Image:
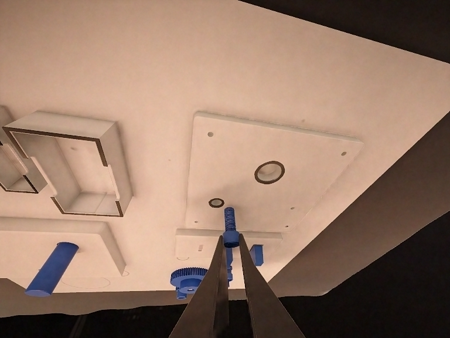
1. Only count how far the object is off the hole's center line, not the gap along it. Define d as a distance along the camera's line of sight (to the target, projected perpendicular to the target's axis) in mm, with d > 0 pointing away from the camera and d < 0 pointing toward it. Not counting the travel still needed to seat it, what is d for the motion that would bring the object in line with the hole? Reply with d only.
-5.9
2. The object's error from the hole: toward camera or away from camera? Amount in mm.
Away from camera, 5.9 mm.
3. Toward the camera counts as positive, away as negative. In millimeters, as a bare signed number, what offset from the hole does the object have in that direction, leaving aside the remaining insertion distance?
-5.9
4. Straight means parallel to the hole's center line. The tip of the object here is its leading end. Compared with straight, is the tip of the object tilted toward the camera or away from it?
The tip is tilted 6° toward the camera.
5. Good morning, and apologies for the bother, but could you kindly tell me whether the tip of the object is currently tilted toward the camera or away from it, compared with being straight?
Toward
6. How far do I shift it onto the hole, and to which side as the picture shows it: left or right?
10.0 mm to the left
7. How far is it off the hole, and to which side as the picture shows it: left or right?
10.0 mm to the right
